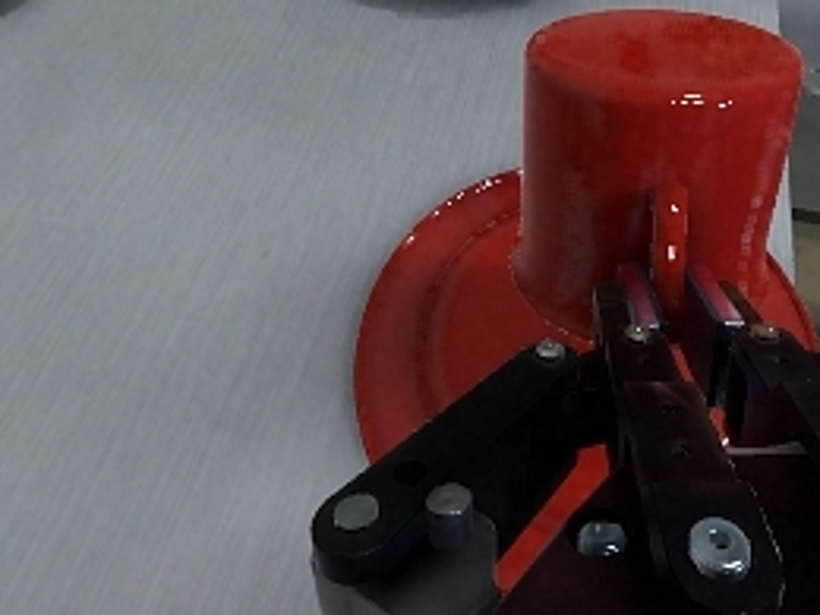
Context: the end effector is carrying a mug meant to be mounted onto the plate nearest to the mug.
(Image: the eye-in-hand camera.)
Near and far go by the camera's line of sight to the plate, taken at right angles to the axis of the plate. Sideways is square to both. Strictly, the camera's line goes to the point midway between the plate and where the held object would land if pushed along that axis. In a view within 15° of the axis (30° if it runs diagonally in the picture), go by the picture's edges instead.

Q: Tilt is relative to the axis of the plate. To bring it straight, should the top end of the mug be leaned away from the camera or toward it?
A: Lean it 23 degrees toward the camera.
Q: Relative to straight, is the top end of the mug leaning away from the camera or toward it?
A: It leans 23 degrees away from the camera.
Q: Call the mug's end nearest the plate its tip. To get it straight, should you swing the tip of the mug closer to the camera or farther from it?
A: farther
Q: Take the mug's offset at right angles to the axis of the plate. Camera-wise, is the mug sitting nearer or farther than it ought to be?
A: nearer
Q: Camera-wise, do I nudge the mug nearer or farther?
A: farther
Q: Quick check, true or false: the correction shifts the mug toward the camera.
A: False
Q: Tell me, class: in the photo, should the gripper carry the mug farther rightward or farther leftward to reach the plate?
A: It should carry it farther leftward.
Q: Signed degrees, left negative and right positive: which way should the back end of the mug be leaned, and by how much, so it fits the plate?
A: +12°
